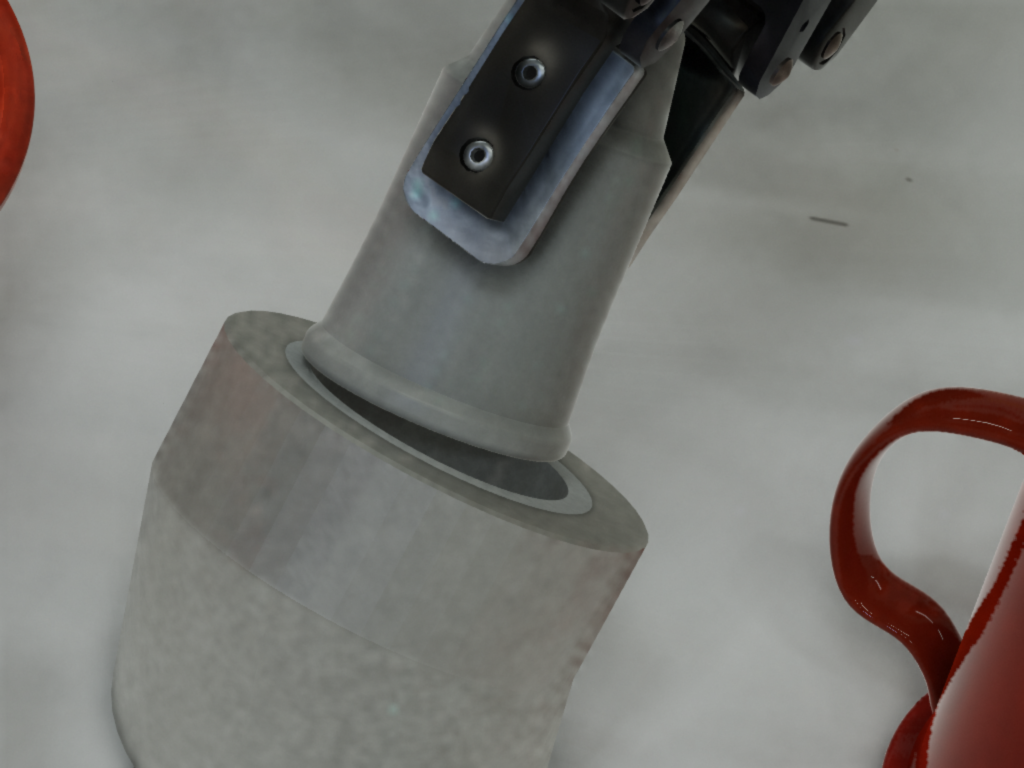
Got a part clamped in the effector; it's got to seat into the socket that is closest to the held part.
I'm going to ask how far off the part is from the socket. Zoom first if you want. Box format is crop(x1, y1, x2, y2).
crop(190, 180, 730, 720)
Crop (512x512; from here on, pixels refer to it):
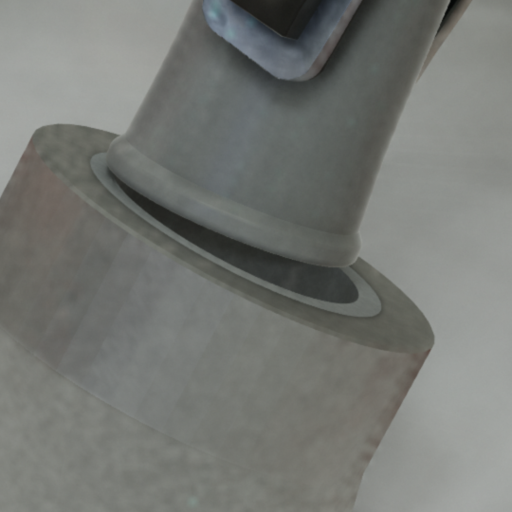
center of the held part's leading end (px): [228, 214]
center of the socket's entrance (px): [236, 233]
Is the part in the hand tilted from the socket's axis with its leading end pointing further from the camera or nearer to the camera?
nearer
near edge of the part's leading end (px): [215, 236]
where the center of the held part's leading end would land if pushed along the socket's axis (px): [222, 225]
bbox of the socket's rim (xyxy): [113, 164, 358, 303]
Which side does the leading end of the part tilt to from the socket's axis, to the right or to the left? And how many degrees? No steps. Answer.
5 degrees right
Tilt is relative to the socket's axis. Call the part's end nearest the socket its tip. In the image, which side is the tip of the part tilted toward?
Right
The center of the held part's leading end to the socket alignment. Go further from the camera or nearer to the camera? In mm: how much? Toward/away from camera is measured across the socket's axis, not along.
0.1 mm nearer
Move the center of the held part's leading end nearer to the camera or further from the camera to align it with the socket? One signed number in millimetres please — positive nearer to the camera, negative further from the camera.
0.1
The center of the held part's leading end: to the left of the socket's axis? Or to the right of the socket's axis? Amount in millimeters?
2.7 mm left
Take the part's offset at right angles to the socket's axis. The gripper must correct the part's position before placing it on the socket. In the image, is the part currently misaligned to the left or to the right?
To the left
